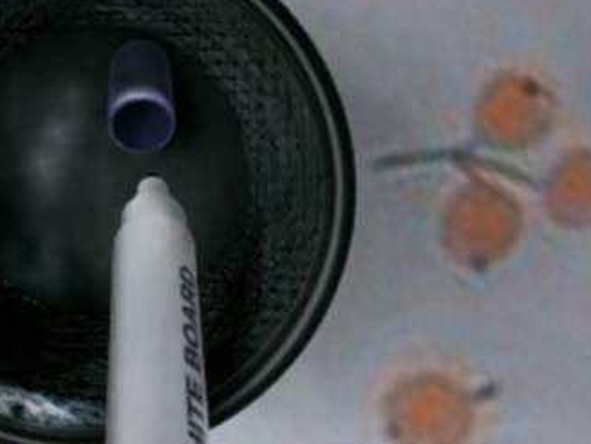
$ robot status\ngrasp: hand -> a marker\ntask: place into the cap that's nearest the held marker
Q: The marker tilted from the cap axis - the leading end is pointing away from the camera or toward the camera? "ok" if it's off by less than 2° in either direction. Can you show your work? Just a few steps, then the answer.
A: Leading end at (152, 174)
50 mm back along its center line: (155, 330)
If it were straight, that would be at (159, 340)
The difference has a component of 9.9 px toward the camera
At about 4.21 px/mm, that's 9.9 / 4.21 = 2.4 mm
Its back end leans asin(2.4 / 50) = 3° that way, so its leading end points away from the camera
=> away

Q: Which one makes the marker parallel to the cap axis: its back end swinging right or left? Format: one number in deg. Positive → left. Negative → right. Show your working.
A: Leading end at (152, 174)
50 mm back along its center line: (155, 330)
If it were straight, that would be at (159, 340)
The difference has a component of 4.3 px left
At about 5.89 px/mm, that's 4.3 / 5.89 = 0.7 mm
Its back end leans asin(0.7 / 50) = 1° that way, so its leading end points right
=> -1

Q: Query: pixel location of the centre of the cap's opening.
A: (141, 125)

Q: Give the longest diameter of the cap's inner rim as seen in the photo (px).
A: 58 px

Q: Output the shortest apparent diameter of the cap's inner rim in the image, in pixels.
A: 49 px

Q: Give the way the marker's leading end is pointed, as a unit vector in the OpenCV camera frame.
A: [0.05, -0.56, 0.82]

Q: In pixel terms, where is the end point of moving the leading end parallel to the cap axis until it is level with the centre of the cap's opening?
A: (149, 118)

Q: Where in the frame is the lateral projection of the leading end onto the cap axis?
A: (143, 182)
